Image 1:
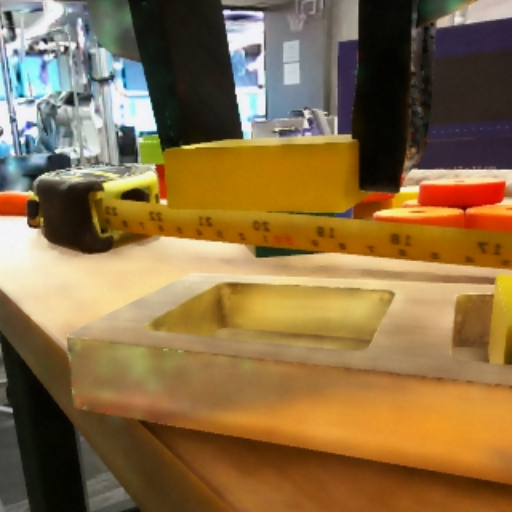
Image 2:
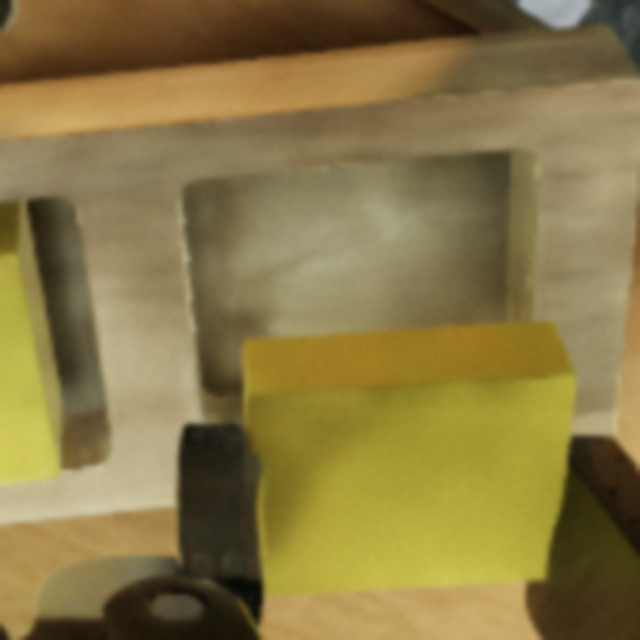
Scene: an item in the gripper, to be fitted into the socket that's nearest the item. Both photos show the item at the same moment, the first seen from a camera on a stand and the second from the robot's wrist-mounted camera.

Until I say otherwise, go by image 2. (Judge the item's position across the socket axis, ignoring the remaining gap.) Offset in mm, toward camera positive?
-2.4 mm
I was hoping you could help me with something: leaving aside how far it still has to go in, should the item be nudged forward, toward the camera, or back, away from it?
forward
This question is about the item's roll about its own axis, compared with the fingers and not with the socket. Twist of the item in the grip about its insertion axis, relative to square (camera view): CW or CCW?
CCW
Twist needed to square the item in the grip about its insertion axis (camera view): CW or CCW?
CW
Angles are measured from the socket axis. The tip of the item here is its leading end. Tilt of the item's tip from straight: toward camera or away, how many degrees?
Away, 2°
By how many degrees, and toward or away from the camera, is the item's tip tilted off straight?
2 degrees, away from the camera.
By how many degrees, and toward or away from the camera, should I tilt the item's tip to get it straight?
2 degrees, toward the camera.
